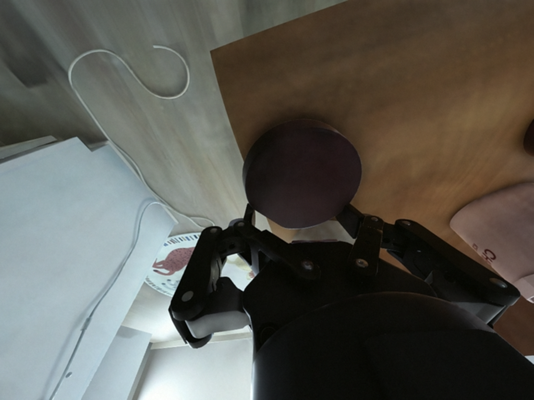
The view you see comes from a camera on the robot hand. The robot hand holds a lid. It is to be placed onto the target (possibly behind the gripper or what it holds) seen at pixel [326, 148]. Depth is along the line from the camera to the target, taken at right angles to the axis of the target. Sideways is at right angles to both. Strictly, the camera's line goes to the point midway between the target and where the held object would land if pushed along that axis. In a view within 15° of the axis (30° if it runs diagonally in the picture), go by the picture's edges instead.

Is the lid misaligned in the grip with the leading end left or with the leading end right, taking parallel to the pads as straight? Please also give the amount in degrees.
Left, 0.9 degrees

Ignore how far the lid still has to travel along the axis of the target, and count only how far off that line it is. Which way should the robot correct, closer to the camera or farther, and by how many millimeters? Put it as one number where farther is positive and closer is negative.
-6 mm

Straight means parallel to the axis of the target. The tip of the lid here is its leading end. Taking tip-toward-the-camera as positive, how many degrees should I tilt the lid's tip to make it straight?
-1.6 degrees

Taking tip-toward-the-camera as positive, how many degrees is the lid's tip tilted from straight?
1.6 degrees
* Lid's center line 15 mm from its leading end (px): (299, 190)
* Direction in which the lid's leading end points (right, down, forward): [-0.05, -0.67, 0.74]
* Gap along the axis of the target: 0.8 cm
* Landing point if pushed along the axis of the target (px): (294, 175)
